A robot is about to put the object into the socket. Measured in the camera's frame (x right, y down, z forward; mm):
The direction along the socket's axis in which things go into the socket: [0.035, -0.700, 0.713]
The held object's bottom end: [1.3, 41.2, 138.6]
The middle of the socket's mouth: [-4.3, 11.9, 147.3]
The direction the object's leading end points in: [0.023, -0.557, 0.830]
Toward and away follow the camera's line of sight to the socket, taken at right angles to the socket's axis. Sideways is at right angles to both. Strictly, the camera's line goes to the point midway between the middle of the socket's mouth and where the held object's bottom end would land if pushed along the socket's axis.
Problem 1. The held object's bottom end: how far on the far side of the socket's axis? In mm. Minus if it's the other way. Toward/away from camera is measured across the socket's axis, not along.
14.5
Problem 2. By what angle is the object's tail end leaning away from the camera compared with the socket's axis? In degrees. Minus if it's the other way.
-11
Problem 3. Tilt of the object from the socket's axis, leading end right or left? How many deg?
0°
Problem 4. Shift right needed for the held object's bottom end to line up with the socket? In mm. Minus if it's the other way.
-7.1
